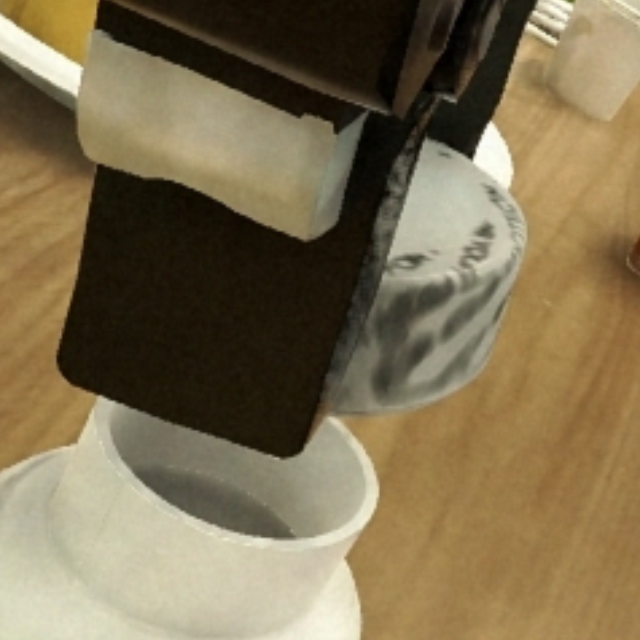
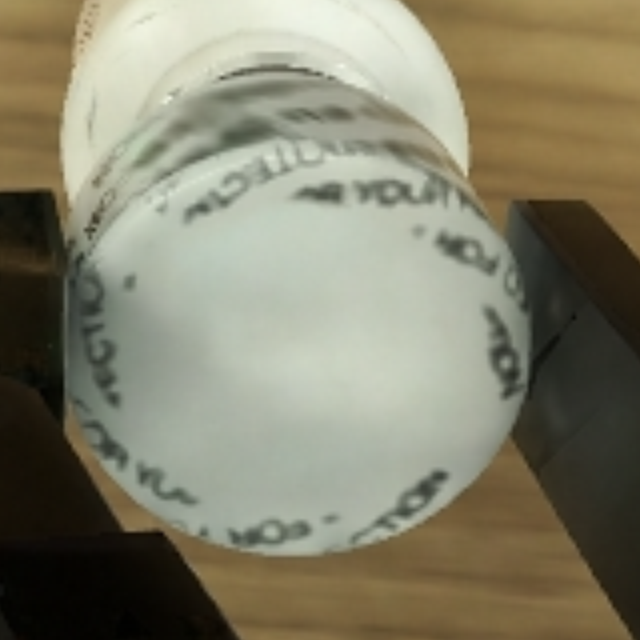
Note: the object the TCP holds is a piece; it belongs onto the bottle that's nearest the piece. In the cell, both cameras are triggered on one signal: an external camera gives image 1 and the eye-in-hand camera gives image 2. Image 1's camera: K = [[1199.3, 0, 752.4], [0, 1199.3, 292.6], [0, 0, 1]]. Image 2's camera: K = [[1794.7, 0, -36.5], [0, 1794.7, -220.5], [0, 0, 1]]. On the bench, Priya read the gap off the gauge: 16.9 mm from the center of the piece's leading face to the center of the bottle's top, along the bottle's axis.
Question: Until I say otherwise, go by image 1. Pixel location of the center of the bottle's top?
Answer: (245,448)
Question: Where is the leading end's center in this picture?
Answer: (309,315)
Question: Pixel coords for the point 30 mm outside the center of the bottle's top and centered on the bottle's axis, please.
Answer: (367,228)
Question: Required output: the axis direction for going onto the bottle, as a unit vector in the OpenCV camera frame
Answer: [-0.54, 0.79, 0.28]
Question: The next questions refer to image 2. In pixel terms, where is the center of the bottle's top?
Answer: (278,201)
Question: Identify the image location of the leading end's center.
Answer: (270,259)
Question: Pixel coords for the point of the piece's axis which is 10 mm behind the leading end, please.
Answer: (288,316)
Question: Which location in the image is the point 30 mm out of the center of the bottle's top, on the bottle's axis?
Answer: (307,293)
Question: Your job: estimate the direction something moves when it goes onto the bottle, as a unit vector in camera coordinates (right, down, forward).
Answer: [0.09, -0.03, 1.00]
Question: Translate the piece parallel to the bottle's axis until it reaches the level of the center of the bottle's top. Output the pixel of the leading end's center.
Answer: (257,210)
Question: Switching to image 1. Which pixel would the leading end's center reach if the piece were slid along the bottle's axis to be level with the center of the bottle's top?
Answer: (244,434)
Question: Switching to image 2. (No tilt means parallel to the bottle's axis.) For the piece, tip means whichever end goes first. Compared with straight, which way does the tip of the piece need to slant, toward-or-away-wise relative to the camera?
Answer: Away from the camera
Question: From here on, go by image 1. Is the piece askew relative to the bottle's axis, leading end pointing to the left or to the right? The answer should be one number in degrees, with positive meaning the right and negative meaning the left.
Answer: 13
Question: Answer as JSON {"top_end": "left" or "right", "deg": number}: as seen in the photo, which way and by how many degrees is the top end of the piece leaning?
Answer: {"top_end": "left", "deg": 13}
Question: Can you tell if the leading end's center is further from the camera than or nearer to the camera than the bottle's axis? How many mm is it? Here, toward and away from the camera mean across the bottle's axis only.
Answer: 2.2 mm further
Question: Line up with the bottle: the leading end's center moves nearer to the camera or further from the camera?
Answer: Nearer
